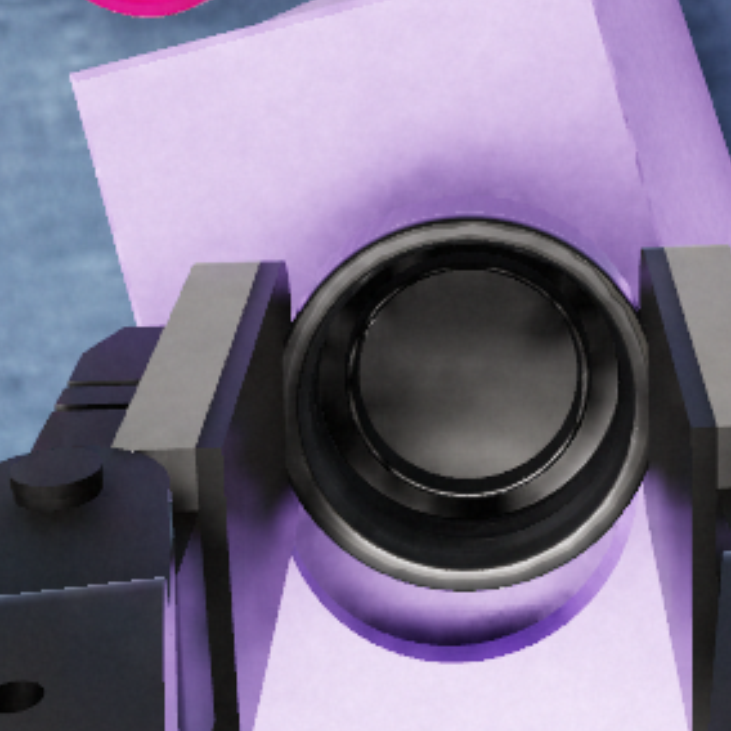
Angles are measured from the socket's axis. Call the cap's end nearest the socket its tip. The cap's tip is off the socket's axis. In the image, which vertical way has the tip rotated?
Up
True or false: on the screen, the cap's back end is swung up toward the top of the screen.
False
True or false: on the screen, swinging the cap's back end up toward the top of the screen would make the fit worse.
False
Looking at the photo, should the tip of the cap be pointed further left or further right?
It should be pointed further left.
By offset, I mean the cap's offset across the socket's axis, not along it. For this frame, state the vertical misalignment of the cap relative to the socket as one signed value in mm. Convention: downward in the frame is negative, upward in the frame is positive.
+9.6 mm
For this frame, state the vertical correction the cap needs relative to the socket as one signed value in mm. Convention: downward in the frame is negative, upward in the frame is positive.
-9.6 mm
